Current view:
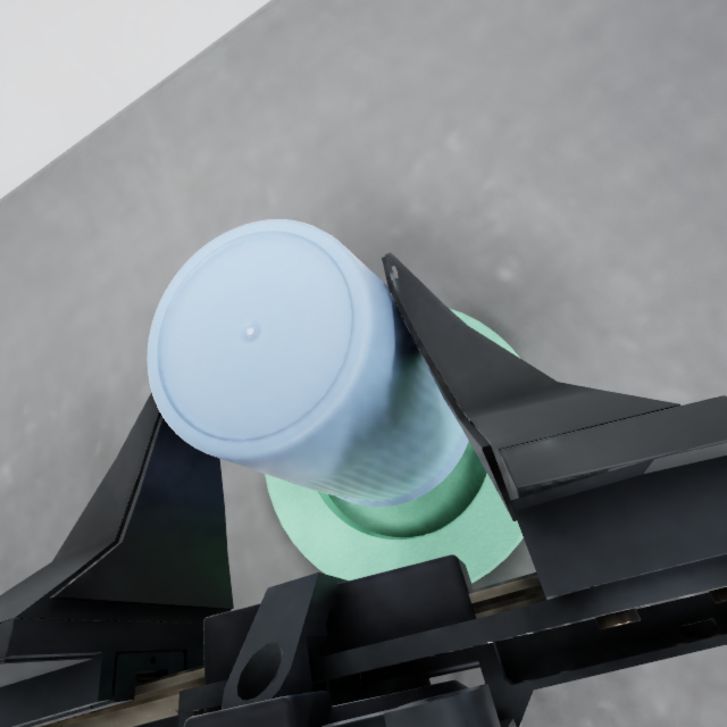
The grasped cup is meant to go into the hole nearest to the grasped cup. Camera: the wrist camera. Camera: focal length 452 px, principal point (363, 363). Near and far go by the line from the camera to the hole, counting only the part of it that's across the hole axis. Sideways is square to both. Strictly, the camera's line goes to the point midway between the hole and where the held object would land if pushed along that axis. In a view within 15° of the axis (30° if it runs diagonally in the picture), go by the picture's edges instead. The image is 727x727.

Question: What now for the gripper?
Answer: Shift the grasped cup 8.7 mm down in the image and 9.8 mm toward the camera. Then slide it straight in.
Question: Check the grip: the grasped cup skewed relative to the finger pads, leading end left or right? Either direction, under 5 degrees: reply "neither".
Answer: neither
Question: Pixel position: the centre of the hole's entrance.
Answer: (393, 438)
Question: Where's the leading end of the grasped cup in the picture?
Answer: (377, 407)
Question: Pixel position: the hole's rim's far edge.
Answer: (317, 396)
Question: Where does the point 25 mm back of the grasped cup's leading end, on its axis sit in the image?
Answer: (360, 397)
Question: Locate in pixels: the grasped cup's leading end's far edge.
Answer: (303, 368)
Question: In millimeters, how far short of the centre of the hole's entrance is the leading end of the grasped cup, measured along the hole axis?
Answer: 11.0 mm
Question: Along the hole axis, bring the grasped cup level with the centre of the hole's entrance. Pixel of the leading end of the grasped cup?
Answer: (383, 411)
